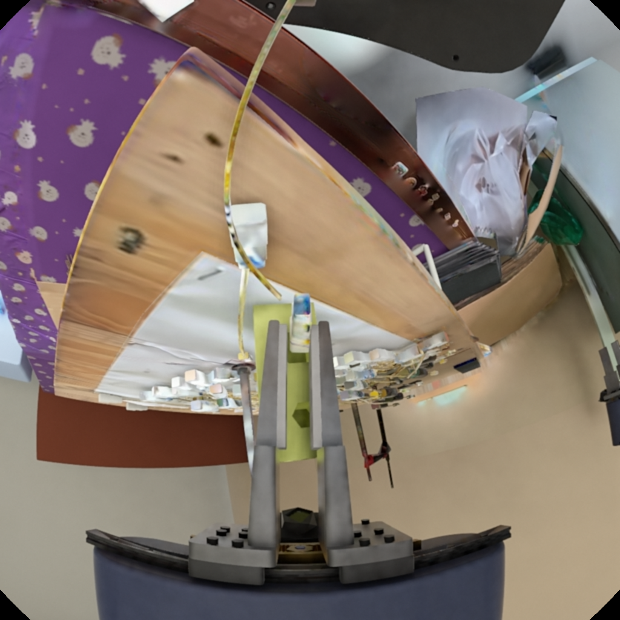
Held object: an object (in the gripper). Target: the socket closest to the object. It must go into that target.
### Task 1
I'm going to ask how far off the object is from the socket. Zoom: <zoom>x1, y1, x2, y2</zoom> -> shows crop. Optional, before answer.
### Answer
<zoom>250, 280, 360, 390</zoom>
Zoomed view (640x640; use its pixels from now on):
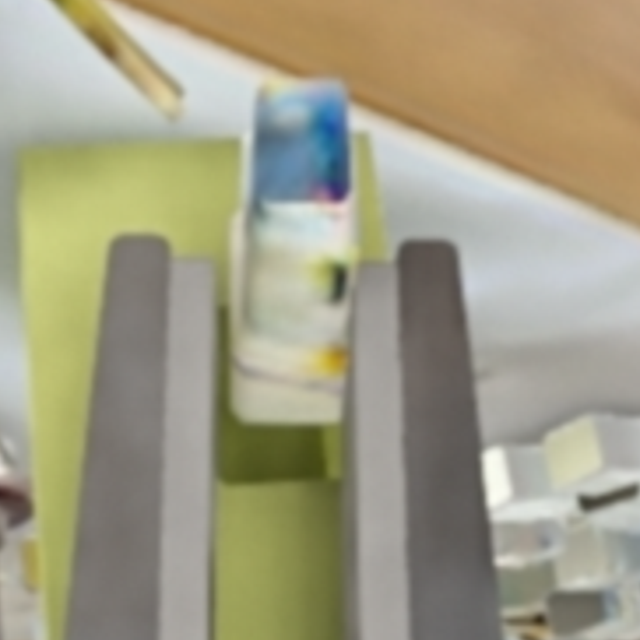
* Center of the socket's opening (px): (280, 390)
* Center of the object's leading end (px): (287, 359)
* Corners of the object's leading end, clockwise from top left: (230, 296), (342, 296), (347, 425), (231, 426)
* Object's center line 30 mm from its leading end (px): (303, 144)
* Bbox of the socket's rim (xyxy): [191, 297, 373, 488]
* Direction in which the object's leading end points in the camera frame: [-0.06, 0.55, 0.83]
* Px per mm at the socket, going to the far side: 11.2
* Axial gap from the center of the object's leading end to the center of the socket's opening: 0.0068 m
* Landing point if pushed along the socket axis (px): (279, 390)
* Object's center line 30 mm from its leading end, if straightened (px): (335, 182)
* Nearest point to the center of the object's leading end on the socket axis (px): (289, 359)

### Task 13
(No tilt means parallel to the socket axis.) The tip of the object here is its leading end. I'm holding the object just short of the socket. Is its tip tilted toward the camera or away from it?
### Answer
Toward the camera.

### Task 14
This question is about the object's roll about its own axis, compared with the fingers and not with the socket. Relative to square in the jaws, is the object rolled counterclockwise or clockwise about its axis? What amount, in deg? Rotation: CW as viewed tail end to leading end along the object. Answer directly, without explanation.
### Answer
Counterclockwise, 1.0 degrees

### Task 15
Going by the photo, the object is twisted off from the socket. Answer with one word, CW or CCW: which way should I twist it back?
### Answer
CCW

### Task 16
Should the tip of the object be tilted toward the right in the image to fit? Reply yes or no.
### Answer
no

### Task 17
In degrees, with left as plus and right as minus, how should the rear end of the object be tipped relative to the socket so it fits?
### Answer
-5.1°
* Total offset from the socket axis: 0.0001 m
